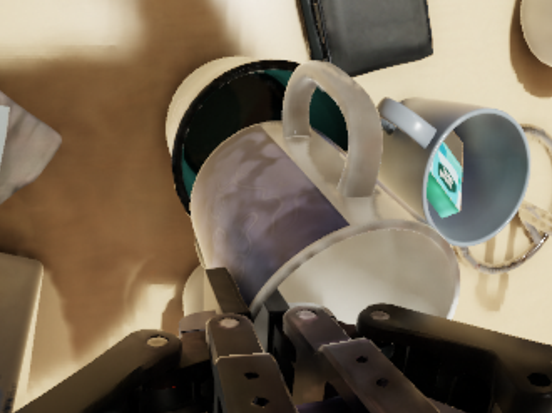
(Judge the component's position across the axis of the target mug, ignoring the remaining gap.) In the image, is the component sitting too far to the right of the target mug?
No
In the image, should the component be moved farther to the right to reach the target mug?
Yes
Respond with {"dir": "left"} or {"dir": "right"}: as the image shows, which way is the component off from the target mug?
{"dir": "left"}
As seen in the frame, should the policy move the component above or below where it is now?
Above
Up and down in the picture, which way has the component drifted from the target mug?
Down
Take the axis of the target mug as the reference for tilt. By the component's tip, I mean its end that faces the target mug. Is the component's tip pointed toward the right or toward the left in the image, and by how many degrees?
Toward the left, 3°
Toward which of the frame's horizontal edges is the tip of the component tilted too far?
Toward the top edge
